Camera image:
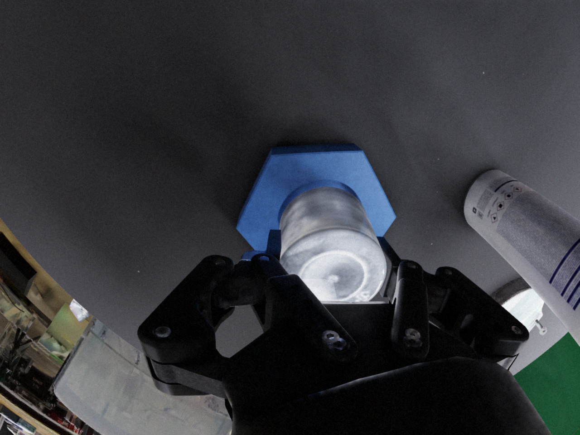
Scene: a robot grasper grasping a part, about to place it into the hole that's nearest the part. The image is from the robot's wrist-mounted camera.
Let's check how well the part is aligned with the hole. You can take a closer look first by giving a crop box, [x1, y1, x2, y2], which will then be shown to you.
[240, 140, 400, 300]
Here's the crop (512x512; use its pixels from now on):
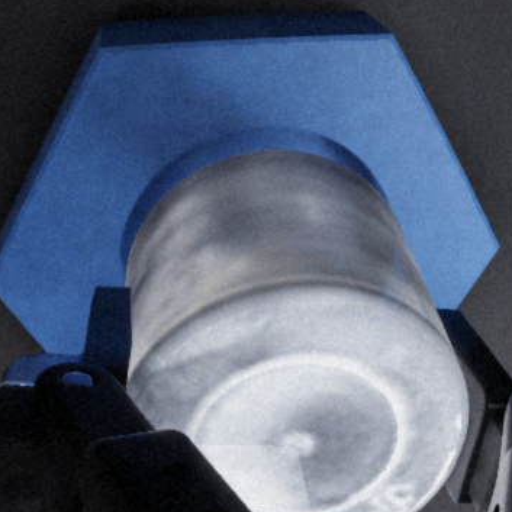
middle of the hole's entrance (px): (252, 266)
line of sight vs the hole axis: 30°
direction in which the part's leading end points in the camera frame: [0.01, -0.49, 0.87]
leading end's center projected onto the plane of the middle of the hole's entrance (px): (254, 266)
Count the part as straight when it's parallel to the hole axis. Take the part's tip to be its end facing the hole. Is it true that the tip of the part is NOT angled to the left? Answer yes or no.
yes
